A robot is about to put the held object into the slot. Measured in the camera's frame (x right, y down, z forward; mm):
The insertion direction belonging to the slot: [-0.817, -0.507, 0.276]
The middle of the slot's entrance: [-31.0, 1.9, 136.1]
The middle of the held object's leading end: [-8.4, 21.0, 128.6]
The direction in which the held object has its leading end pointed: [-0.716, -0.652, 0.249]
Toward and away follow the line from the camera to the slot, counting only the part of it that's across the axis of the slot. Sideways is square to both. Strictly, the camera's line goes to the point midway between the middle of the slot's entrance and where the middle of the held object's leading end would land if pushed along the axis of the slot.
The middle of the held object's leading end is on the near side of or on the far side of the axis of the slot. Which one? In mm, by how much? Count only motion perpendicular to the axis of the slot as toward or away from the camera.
far side, 2 mm
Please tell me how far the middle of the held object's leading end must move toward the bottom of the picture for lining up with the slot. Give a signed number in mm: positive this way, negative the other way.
-4
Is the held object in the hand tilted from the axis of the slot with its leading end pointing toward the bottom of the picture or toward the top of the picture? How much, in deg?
up, 10°
